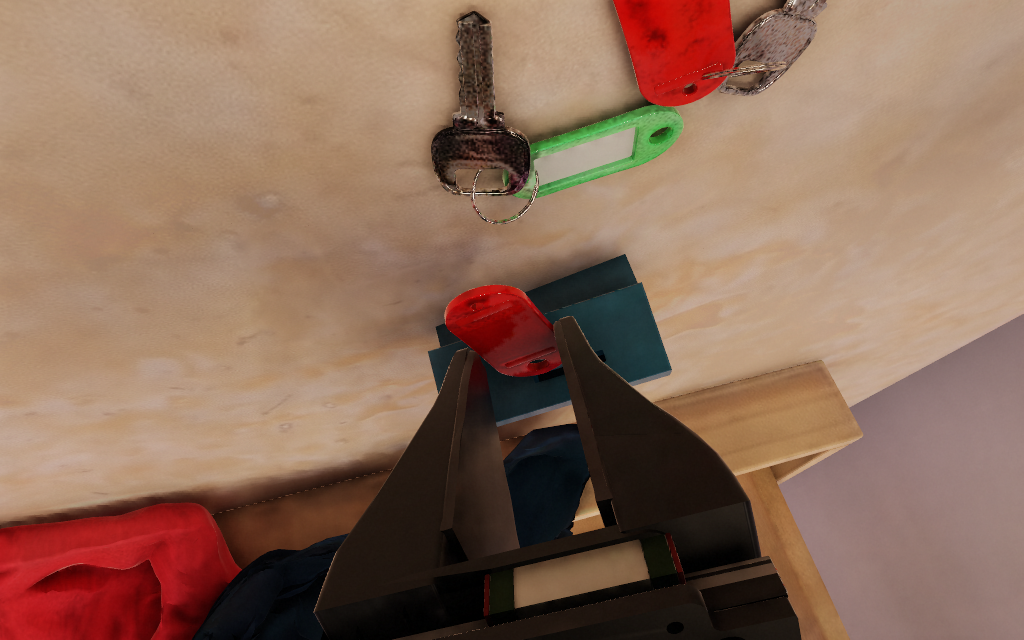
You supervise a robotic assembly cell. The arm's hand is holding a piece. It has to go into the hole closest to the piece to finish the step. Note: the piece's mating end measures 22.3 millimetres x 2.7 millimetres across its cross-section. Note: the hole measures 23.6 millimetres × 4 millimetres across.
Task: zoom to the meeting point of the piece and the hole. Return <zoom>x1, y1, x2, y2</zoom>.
<zoom>460, 220, 670, 430</zoom>
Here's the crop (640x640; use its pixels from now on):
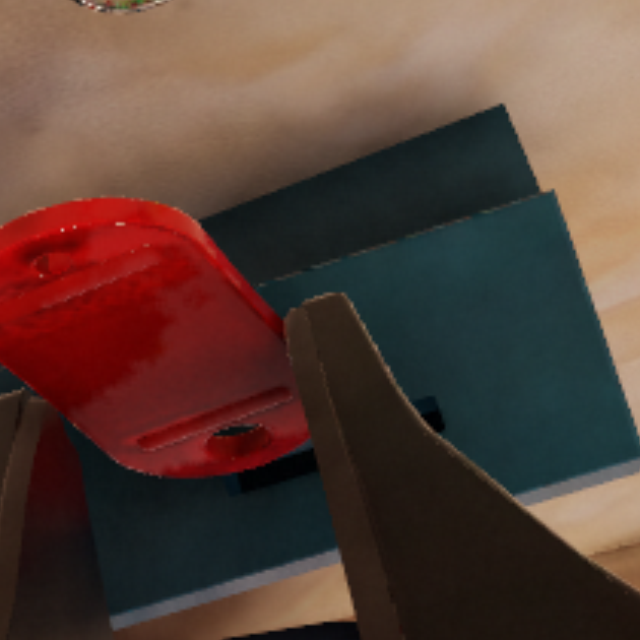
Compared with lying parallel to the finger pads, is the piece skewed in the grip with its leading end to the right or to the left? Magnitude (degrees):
right, 12°
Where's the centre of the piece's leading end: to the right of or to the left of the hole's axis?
left
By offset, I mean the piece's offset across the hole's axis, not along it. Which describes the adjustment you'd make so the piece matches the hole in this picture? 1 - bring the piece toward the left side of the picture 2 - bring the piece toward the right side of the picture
2
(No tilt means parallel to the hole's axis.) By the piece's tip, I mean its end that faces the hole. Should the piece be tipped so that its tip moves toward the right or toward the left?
Its tip should move toward the left.
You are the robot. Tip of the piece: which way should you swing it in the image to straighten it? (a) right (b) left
b
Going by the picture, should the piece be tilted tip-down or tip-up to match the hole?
tip-up
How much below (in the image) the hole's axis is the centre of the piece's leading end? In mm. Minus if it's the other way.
1.7
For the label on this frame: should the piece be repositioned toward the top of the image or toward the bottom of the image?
Top
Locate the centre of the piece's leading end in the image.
[260, 454]
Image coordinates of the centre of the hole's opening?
[331, 446]
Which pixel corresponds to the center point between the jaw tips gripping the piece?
[211, 473]
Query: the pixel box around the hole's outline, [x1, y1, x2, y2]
[218, 394, 446, 498]
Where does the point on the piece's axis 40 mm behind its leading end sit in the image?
[77, 277]
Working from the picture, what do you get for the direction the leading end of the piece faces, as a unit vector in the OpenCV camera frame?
[0.42, 0.43, 0.80]
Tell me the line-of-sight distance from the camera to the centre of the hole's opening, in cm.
19.8 cm
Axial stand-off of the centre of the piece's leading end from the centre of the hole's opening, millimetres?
Unclear from nearly end-on: about 0 to 16 mm. A side view would settle it.
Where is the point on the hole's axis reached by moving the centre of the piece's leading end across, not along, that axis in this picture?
[319, 436]
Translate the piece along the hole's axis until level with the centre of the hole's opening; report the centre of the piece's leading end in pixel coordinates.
[274, 464]
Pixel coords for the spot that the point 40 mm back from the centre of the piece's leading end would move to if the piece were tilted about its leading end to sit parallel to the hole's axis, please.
[181, 400]
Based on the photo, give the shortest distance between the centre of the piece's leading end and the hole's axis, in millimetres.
6.1 mm
